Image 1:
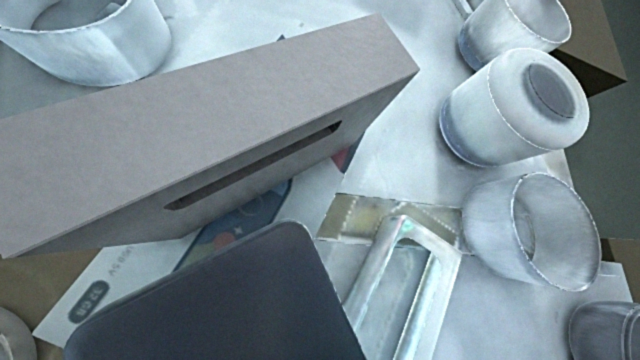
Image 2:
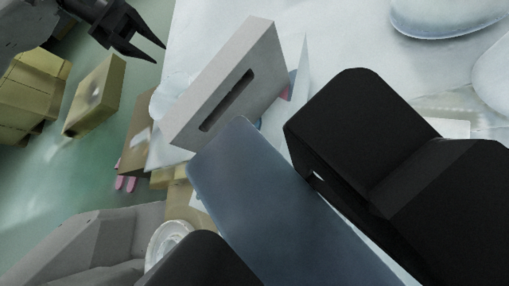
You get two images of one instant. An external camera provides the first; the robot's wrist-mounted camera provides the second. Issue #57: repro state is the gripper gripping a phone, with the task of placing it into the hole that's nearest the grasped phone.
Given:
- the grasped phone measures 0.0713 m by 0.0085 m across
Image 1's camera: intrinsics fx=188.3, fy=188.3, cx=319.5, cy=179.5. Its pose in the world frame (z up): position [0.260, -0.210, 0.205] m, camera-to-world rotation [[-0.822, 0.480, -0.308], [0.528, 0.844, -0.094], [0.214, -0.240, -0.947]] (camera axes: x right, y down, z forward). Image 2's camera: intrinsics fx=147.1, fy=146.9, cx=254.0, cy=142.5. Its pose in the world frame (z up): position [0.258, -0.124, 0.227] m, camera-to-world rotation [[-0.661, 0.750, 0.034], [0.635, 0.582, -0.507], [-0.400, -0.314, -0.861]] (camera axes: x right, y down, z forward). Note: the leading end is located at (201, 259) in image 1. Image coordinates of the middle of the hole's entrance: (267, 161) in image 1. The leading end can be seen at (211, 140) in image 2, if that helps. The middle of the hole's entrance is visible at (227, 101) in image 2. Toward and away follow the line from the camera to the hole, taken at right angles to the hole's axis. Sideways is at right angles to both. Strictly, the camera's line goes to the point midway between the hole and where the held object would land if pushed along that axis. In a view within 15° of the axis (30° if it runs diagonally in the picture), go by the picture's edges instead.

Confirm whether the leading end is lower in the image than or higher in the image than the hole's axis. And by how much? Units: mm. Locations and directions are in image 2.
35.2 mm lower
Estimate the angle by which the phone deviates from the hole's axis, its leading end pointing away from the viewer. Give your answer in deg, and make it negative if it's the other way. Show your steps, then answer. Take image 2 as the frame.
If it were straight, the phone would be seen about 48° from end-on
It's seen about 58° from end-on
Its back end leans 58 - 48 = 10° away from the viewer, so its leading end points toward the viewer
Answer: -10
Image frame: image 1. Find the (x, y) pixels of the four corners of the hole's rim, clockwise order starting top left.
(159, 208), (343, 118), (335, 131), (178, 211)
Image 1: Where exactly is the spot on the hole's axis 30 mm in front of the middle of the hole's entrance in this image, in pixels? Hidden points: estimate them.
(305, 225)
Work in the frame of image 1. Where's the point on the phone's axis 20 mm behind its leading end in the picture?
(226, 313)
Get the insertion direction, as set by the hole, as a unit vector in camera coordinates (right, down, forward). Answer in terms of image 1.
[-0.53, -0.84, 0.09]
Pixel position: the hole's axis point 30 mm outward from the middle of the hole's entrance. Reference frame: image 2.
(246, 117)
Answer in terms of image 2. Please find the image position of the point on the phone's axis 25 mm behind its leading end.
(227, 161)
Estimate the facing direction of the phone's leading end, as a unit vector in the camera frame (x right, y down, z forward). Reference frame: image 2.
[-0.62, -0.69, 0.36]
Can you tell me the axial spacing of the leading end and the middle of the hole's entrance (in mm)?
20.5
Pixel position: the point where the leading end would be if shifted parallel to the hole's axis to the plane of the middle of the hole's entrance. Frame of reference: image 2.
(201, 128)
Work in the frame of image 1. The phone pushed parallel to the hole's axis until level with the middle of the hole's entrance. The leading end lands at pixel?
(172, 205)
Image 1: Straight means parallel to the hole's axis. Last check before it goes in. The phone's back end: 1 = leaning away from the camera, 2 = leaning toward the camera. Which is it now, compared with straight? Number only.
1
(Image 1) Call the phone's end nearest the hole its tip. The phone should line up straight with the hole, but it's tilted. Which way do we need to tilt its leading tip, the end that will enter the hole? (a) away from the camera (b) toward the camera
a
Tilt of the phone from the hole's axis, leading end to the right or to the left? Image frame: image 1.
Right
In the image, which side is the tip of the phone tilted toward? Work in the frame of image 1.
Right
